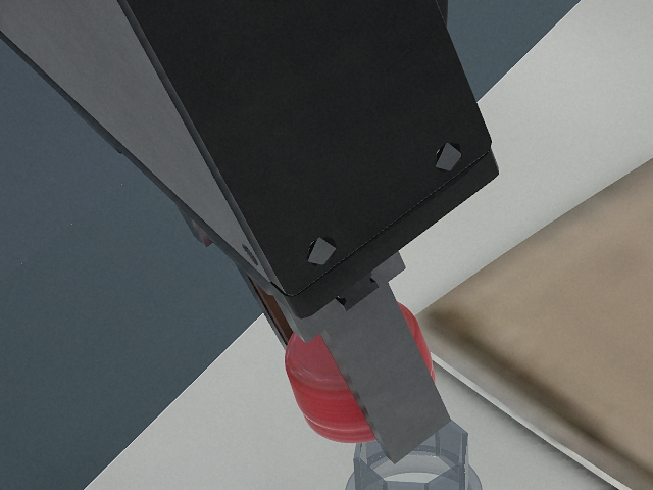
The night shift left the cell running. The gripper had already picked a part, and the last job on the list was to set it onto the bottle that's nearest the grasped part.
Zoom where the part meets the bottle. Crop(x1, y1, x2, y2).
crop(220, 170, 540, 490)
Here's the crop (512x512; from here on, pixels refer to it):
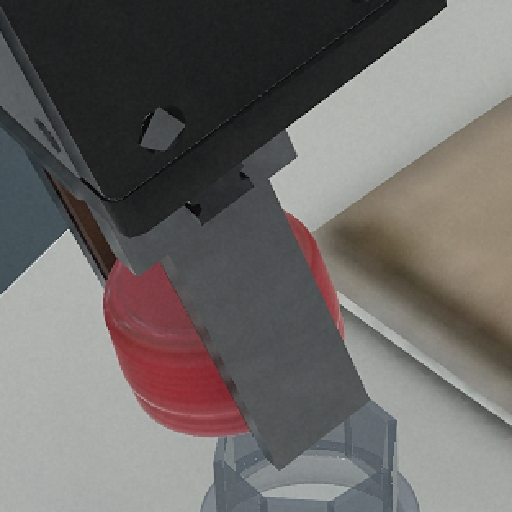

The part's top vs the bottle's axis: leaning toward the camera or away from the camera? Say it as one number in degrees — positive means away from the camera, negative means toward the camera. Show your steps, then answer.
Leading end at (238, 355)
10 mm back along its center line: (219, 307)
If it were straight, that would be at (234, 304)
The difference has a component of 1.5 px toward the camera
At about 4.75 px/mm, that's 1.5 / 4.75 = 0.3 mm
Its top leans asin(0.3 / 10) = 2° that way, so its leading end points away from the camera
Final answer: -2

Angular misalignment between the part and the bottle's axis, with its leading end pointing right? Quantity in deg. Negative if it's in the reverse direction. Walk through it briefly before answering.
Leading end at (238, 355)
10 mm back along its center line: (219, 307)
If it were straight, that would be at (234, 304)
The difference has a component of 15.0 px left
At about 7.08 px/mm, that's 15.0 / 7.08 = 2.1 mm
Its top leans asin(2.1 / 10) = 12° that way, so its leading end points right
Final answer: 12

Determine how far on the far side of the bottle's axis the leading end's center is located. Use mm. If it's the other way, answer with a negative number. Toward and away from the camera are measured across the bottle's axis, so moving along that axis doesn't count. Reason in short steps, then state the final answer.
Leading end at (238, 355), bottle at (305, 442)
Gap along the axis ≈ 6.1 mm
Pushed straight on, it lands at (240, 386)
Its miss has a component of 58.5 px away from the camera
Scale that way ≈ 4.9 px/mm
Offset = 58.5 / 4.9 = 11.9 mm
Final answer: 11.9

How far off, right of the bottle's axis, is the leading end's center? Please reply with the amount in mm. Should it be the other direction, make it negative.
-8.9
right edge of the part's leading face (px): (345, 333)
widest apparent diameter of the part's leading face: 221 px
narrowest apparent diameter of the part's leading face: 152 px
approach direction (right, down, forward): [0.06, 0.78, 0.62]
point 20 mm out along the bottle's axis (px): (300, 337)
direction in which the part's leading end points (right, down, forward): [0.27, 0.73, 0.62]
